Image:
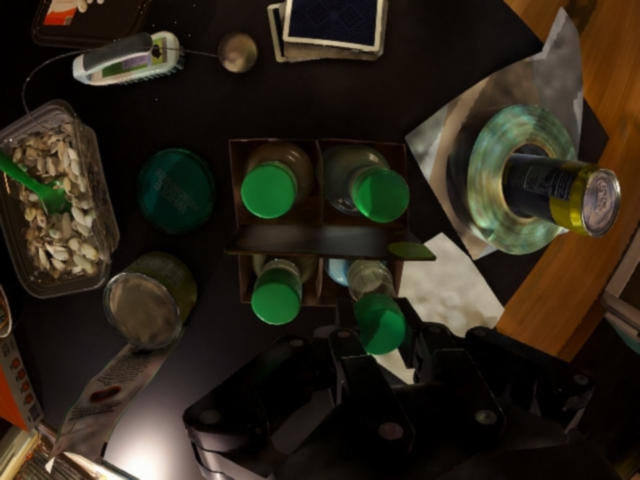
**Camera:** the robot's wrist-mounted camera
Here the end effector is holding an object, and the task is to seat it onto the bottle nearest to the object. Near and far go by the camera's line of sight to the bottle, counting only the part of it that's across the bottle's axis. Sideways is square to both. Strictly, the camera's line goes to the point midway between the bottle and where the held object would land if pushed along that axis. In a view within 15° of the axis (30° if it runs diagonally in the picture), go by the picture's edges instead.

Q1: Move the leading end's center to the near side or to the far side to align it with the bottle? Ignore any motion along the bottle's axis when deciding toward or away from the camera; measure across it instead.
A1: Near side
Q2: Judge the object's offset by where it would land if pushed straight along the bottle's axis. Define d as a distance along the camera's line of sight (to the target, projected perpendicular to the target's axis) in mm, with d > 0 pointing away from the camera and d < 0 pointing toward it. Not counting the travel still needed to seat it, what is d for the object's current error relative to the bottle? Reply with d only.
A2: 3.6
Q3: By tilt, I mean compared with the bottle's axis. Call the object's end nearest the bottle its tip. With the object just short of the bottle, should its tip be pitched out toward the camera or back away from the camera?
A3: Out toward the camera
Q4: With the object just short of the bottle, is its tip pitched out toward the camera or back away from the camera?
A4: Back away from the camera
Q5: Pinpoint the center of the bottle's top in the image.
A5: (377, 298)
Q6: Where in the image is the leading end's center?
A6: (374, 315)
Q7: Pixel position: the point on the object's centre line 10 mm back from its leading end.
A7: (377, 324)
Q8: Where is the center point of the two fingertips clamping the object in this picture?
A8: (370, 314)
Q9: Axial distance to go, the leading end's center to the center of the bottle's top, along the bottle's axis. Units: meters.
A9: 0.0087 m
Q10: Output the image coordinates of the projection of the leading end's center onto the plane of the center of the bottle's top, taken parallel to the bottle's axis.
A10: (370, 307)
